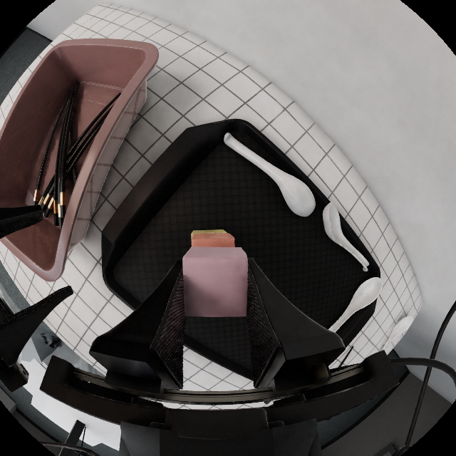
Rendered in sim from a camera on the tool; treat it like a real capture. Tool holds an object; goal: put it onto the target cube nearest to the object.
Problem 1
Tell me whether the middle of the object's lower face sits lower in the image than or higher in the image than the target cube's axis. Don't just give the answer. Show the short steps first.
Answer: Leading end at (216, 271), target cube at (213, 259)
Gap along the axis ≈ 23.1 mm
Pushed straight on, it lands at (214, 262)
Its miss has a component of 3.4 px toward the bottom of the picture
Scale that way ≈ 1.22 px/mm
Offset = 3.4 / 1.22 = 2.8 mm
Answer: Lower
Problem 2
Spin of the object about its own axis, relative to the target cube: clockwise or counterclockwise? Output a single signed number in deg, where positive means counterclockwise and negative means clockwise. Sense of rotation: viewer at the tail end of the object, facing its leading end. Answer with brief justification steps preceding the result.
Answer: Across its leading end, its midline runs from (191, 270) to (241, 271)
Matched to the target cube, that would run from (191, 271) to (241, 270)
So it's rolled about 2° clockwise
Answer: -2
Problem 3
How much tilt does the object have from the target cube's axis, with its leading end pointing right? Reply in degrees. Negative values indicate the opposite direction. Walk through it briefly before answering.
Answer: Leading end at (216, 271)
30 mm back along its center line: (215, 286)
If it were straight, that would be at (219, 287)
The difference has a component of 3.5 px left
At about 1.86 px/mm, that's 3.5 / 1.86 = 1.9 mm
Its tail end leans asin(1.9 / 30) = 4° that way, so its leading end points right
Answer: 4
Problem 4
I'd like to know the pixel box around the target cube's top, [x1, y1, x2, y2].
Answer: [191, 237, 235, 280]
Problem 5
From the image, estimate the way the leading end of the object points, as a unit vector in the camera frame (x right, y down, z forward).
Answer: [-0.05, -0.07, 1.00]
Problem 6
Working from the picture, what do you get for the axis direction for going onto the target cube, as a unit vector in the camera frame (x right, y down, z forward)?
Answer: [-0.11, -0.08, 0.99]
